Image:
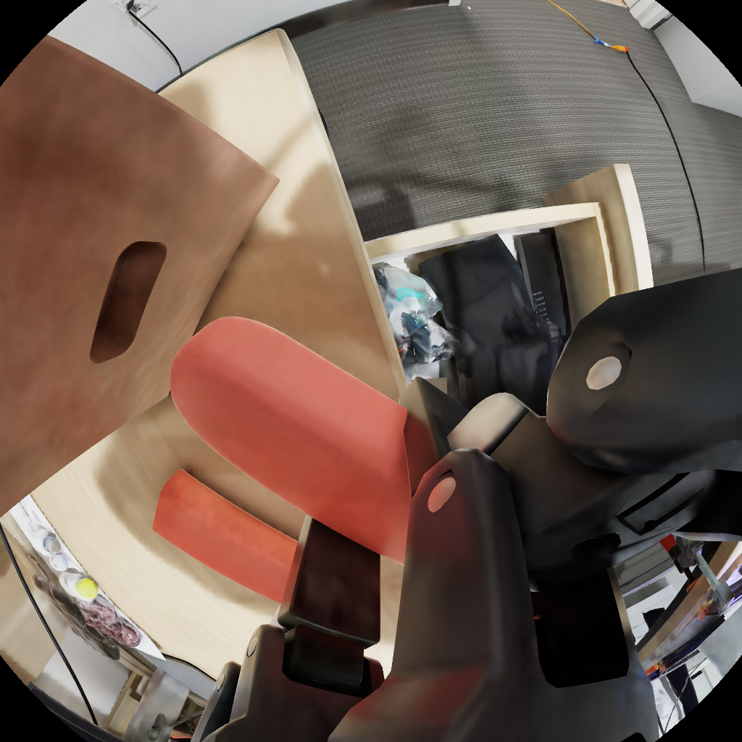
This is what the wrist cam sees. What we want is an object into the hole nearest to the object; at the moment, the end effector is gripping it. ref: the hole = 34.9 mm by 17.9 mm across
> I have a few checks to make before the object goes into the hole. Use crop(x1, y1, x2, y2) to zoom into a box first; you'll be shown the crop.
crop(50, 150, 480, 580)
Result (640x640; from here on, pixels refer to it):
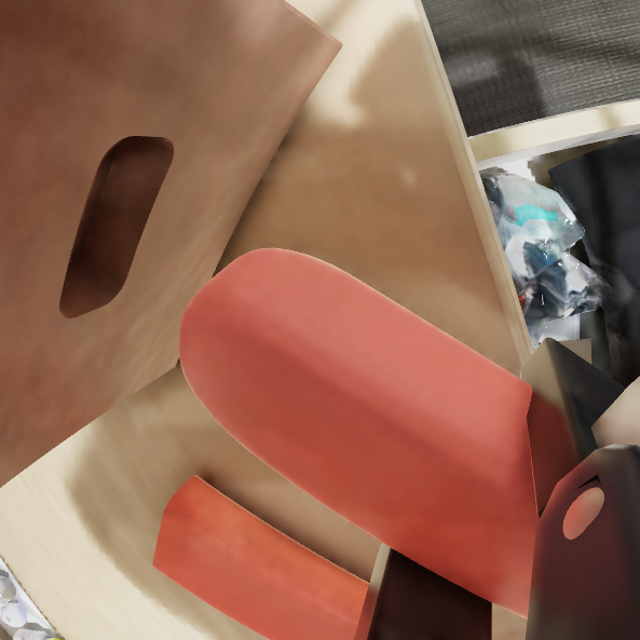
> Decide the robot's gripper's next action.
Turn the object 23° clockwise, as seen from its rear end. Shift the object 1.6 mm away from the viewer. Then guide it straight in.
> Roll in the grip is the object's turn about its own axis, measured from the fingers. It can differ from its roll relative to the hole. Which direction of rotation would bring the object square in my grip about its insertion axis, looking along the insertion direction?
Clockwise
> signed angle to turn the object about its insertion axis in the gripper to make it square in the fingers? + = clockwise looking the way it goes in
+25°
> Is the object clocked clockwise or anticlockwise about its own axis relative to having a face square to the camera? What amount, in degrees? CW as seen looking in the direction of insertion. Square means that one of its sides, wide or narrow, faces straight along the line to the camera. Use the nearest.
Clockwise, 34°
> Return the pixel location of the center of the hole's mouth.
(112, 230)
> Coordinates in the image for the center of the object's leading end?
(206, 306)
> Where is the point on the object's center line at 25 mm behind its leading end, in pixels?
(337, 402)
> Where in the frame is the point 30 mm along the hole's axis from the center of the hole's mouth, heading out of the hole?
(236, 334)
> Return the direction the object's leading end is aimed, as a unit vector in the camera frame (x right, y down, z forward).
[-0.82, -0.56, -0.13]
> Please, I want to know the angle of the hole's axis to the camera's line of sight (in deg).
55°
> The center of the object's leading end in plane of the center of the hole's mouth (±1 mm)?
No
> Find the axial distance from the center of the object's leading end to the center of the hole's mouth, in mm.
24.0 mm
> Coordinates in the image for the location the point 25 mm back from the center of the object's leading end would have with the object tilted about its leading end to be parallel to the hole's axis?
(336, 404)
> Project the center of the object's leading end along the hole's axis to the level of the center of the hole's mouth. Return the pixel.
(110, 224)
